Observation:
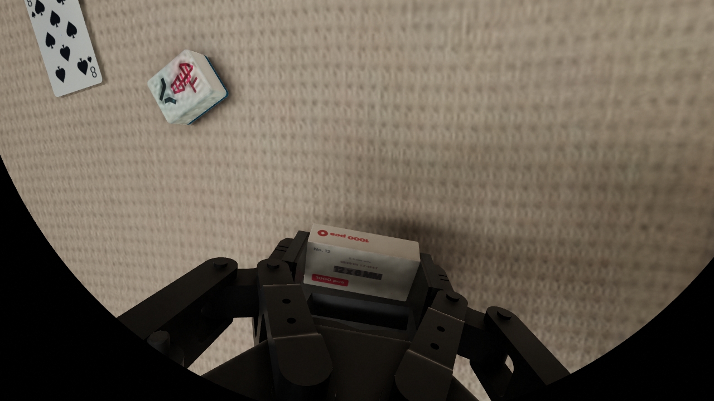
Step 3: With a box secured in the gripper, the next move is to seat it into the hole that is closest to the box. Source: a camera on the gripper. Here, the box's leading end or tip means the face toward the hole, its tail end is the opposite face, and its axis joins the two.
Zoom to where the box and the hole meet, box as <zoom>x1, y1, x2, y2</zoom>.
<zoom>240, 171, 470, 401</zoom>
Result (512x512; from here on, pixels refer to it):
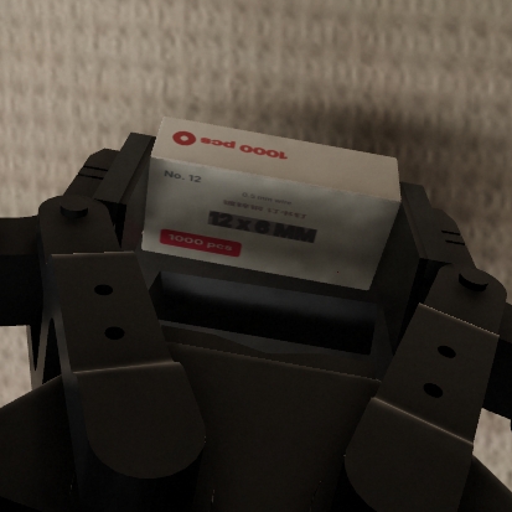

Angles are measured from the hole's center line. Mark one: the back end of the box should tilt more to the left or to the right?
left

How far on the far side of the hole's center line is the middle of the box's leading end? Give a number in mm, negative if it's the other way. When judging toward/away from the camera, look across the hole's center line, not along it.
10.0

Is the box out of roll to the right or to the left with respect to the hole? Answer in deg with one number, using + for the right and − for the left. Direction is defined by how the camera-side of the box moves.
10

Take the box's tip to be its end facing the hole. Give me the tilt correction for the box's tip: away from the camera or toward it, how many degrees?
Toward the camera, 10°

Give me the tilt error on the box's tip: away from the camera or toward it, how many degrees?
Away from the camera, 10°

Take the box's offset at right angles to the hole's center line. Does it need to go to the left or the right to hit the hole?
left

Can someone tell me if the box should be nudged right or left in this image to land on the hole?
It should be nudged left.

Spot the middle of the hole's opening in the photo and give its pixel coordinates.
(256, 309)

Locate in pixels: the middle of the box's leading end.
(258, 247)

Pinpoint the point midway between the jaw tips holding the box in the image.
(268, 200)

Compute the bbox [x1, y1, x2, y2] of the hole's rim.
[134, 270, 378, 355]

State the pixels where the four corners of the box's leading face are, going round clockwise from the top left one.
(154, 206), (367, 244), (368, 291), (140, 250)

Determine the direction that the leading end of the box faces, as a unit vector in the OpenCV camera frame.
[-0.15, 0.82, 0.55]

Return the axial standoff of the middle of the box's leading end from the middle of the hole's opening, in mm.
10.4

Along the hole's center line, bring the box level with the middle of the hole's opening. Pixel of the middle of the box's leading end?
(259, 280)

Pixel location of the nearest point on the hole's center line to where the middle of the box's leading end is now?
(254, 275)
